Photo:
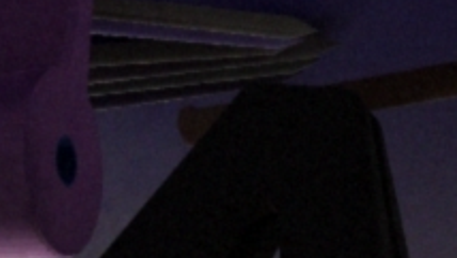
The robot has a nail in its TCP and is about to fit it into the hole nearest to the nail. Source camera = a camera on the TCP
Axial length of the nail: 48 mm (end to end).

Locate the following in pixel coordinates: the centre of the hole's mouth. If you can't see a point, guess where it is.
[66, 161]
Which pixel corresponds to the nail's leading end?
[184, 126]
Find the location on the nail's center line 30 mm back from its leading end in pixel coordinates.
[428, 83]
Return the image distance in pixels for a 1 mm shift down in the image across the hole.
7.9
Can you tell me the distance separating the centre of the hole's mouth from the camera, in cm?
12.6 cm
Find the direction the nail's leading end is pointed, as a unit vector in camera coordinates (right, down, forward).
[-0.88, 0.19, 0.43]
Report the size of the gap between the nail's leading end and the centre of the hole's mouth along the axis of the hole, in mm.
15.8 mm
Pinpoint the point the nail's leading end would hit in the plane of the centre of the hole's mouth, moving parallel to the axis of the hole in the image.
[67, 137]
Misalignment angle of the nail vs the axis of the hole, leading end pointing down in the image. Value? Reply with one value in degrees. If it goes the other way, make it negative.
4
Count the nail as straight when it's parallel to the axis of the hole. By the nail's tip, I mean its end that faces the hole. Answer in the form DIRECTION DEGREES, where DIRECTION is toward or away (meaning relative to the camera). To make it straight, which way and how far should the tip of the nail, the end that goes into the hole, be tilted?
toward 8
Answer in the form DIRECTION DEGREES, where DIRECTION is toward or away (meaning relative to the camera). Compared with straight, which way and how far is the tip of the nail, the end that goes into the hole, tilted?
away 8
